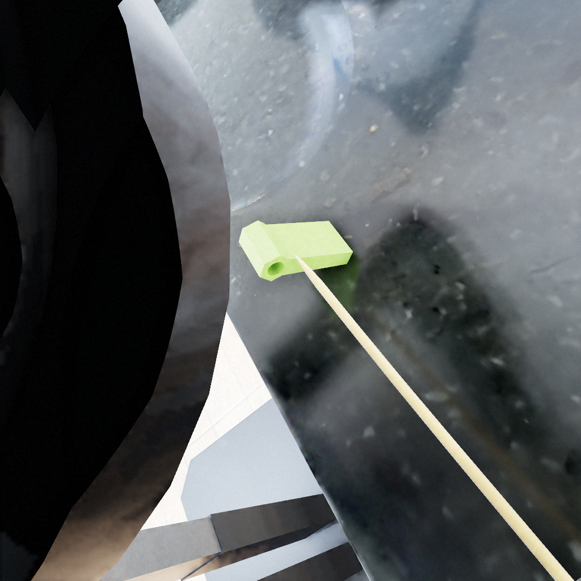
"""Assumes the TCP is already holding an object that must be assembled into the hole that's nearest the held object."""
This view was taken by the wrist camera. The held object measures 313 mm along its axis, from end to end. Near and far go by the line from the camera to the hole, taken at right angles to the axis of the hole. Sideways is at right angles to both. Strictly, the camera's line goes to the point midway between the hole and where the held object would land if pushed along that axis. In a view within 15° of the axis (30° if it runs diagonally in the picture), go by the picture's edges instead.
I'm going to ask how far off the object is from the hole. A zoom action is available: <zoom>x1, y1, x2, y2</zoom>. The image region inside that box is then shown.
<zoom>230, 190, 330, 290</zoom>
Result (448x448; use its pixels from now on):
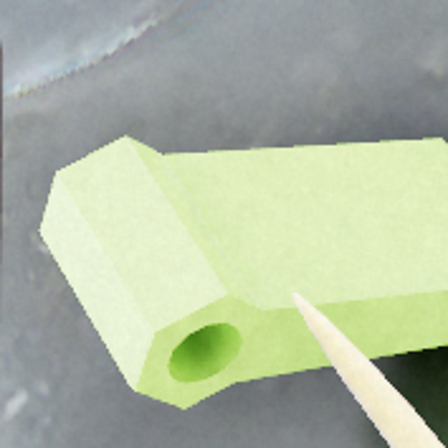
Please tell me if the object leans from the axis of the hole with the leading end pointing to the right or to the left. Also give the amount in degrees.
left, 5°
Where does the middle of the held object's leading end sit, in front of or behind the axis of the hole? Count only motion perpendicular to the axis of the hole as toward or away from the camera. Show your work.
Leading end at (294, 295), hole at (205, 353)
Gap along the axis ≈ 6.5 mm
Pushed straight in, it lands at (268, 255)
Its miss has a component of 46.9 px toward the viewer
Scale that way ≈ 5.19 px/mm
Offset = 46.9 / 5.19 = 9.0 mm
Answer: in front
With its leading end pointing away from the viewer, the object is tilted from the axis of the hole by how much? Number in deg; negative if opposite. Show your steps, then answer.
If it were straight, the object would be seen about 55° from end-on
It's seen about 51° from end-on
Its tail end leans 55 - 51 = 4° toward the viewer, so its leading end points away from the viewer
Answer: 4
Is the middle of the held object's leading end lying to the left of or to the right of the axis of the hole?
right
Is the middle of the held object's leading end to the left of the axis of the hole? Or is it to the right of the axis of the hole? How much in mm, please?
right, 12.0 mm
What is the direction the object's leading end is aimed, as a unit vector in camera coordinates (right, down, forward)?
[-0.49, -0.64, 0.58]
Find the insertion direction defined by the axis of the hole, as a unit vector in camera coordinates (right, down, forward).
[-0.45, -0.72, 0.53]
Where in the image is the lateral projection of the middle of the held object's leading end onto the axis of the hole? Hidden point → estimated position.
(229, 392)
